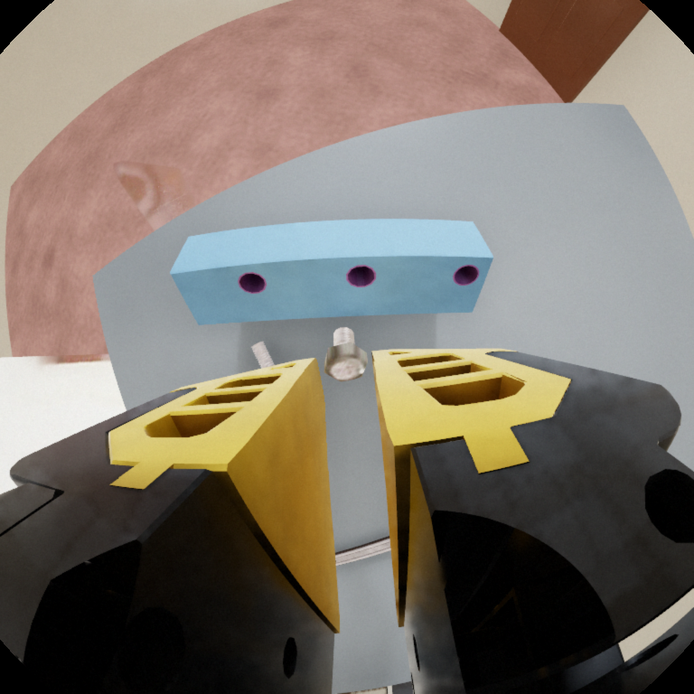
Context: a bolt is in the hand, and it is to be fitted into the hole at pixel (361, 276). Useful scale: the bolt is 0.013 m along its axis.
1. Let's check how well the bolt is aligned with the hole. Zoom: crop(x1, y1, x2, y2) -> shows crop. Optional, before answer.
crop(250, 250, 440, 440)
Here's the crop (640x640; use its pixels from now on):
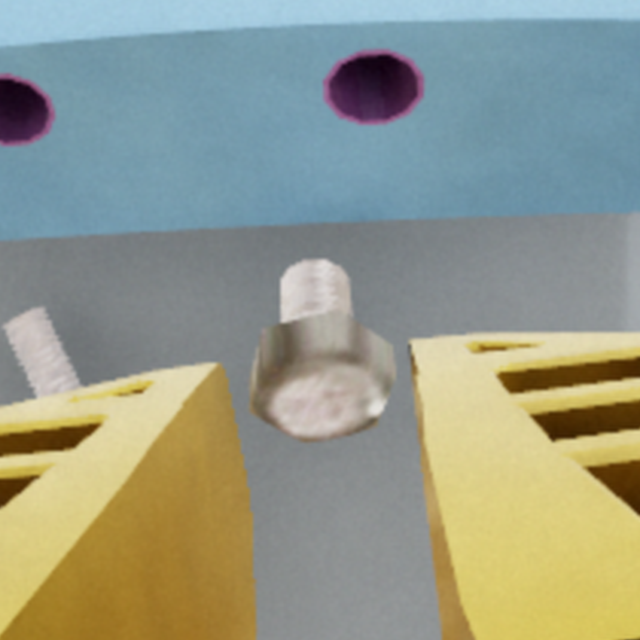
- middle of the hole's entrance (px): (374, 88)
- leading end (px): (314, 286)
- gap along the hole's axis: 5 mm
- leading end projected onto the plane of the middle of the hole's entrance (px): (313, 244)

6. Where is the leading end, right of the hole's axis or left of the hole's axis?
left

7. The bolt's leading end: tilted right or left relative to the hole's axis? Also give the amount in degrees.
left, 1°

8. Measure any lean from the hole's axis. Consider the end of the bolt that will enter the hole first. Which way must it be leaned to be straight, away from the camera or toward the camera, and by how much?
Toward the camera, 10°

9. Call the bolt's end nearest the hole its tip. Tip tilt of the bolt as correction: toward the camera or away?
As correction, the tip should be tilted 10° toward the camera.

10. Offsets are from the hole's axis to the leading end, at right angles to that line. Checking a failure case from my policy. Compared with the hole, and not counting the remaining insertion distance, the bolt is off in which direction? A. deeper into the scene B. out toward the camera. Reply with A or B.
A

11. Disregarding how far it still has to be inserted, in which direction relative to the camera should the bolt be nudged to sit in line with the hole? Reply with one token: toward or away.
toward
